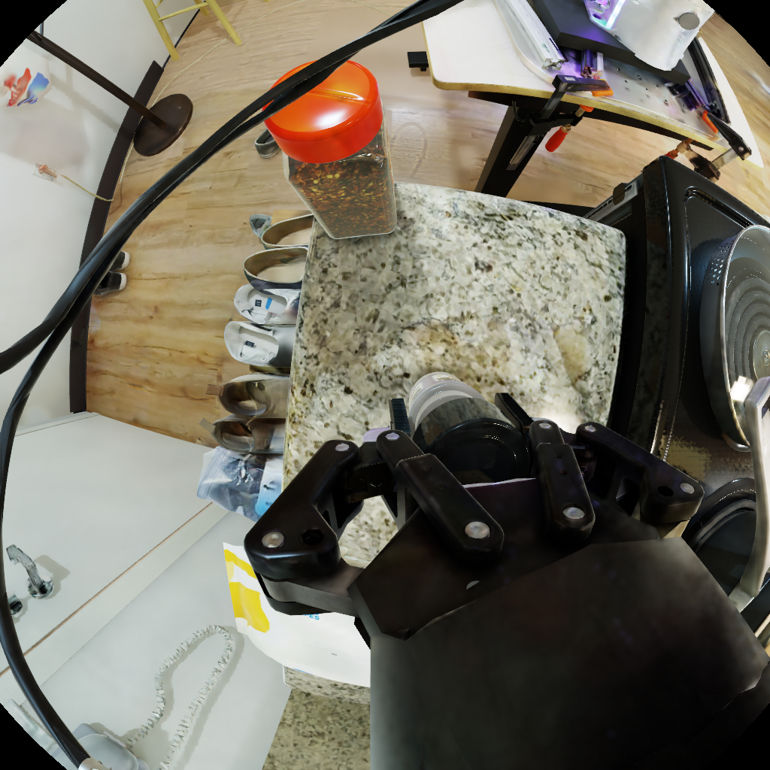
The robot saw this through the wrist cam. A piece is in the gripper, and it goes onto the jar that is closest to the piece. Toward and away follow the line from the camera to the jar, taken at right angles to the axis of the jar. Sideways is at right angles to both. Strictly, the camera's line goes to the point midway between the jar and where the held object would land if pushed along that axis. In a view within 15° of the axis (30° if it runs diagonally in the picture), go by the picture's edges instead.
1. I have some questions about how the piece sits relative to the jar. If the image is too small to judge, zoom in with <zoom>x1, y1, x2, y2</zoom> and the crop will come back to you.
<zoom>380, 360, 560, 540</zoom>
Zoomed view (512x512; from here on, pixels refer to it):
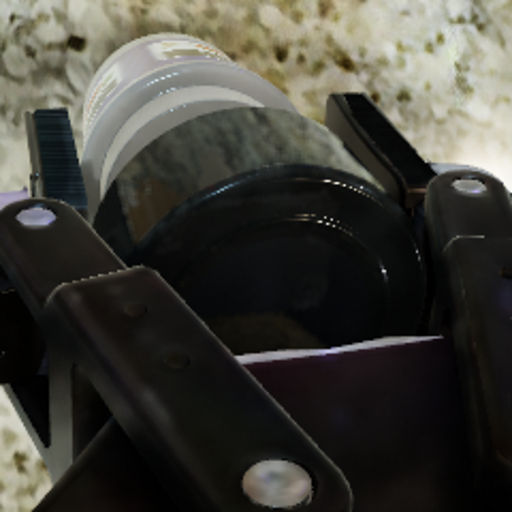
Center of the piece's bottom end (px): (236, 247)
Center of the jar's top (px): (213, 211)
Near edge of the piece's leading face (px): (175, 125)
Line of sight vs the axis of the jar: 16 degrees
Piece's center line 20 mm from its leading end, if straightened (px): (257, 290)
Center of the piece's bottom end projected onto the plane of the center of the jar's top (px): (217, 209)
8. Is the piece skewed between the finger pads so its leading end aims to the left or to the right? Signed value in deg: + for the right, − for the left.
-1
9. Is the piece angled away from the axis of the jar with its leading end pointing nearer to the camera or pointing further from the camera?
Nearer
